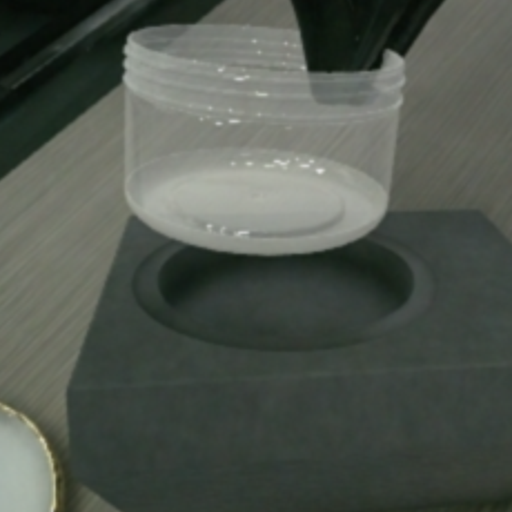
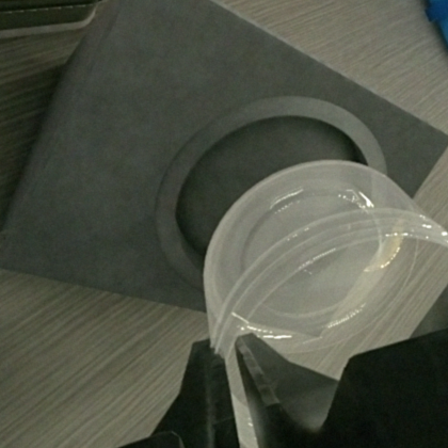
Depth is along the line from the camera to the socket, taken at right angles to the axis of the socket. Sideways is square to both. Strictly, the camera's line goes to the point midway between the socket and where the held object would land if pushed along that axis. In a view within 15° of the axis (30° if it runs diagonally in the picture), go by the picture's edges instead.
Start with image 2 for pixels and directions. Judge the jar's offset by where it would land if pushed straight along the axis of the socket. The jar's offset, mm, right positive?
4.1 mm

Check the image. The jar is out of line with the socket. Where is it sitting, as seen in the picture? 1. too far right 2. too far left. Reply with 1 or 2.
1

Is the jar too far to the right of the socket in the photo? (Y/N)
Y

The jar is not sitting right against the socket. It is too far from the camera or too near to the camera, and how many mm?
Too far from the camera, by 9.2 mm.

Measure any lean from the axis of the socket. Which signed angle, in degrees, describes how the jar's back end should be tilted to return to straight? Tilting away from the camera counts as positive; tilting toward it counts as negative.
+3.4°
